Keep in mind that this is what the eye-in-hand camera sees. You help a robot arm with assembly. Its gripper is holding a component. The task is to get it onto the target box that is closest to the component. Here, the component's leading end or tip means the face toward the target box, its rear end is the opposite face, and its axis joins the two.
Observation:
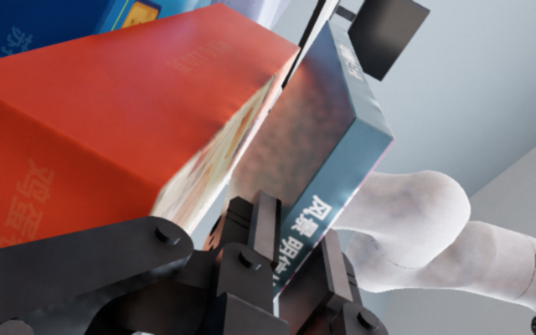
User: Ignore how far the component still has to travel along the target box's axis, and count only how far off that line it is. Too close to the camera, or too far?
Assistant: Too close.

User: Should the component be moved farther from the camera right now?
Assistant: Yes

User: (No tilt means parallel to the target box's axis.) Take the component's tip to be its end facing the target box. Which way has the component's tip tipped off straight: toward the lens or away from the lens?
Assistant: Toward the lens, by 9.9°.

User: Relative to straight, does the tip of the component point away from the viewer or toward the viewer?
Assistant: toward

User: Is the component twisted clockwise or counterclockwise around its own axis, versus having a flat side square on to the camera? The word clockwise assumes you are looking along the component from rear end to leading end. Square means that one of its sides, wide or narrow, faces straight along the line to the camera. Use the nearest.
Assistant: Counterclockwise

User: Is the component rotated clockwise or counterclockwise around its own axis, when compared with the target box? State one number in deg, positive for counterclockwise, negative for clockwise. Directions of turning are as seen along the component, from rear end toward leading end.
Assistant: -1.0

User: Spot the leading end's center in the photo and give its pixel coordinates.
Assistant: (268,155)

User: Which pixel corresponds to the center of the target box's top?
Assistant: (222,170)

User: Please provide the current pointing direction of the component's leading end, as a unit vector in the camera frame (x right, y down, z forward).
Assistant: [-0.86, -0.48, -0.17]

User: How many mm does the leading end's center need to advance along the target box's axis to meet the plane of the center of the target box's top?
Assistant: 16 mm

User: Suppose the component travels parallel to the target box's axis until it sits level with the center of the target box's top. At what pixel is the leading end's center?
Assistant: (234,136)

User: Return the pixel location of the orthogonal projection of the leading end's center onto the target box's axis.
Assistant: (252,186)

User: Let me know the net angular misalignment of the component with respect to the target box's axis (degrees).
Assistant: 9.9 degrees
